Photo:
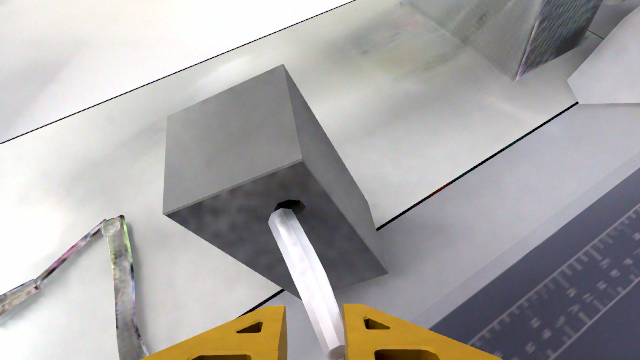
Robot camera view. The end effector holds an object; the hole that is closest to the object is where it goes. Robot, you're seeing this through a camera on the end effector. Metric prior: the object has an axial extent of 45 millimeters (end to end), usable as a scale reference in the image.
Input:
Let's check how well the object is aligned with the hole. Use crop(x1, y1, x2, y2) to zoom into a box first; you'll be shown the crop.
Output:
crop(180, 130, 380, 330)
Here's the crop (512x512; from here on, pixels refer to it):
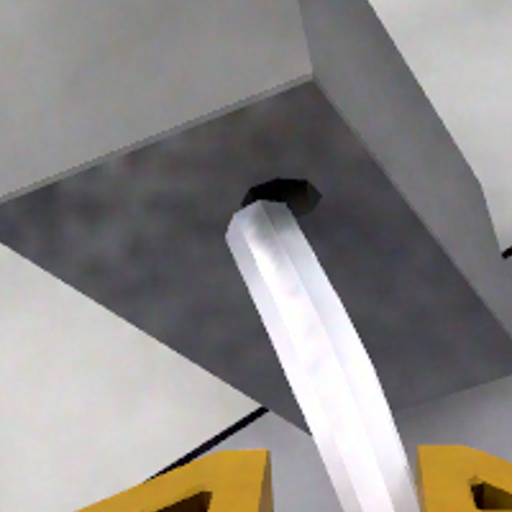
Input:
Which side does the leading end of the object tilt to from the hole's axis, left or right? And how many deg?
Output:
11° left
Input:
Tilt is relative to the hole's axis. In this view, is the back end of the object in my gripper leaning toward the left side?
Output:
No
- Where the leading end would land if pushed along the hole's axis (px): (257, 204)
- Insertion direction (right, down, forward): [-0.18, -0.80, 0.57]
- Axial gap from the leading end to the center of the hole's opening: 0.003 m
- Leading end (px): (261, 229)
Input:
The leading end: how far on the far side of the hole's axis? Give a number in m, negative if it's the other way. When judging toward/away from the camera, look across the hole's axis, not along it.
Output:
0.000
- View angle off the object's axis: 41°
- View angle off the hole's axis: 58°
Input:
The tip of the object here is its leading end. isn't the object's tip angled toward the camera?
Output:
no
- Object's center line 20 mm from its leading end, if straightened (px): (285, 395)
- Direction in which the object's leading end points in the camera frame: [-0.36, -0.52, 0.78]
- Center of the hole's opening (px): (281, 200)
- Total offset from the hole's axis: 0.003 m
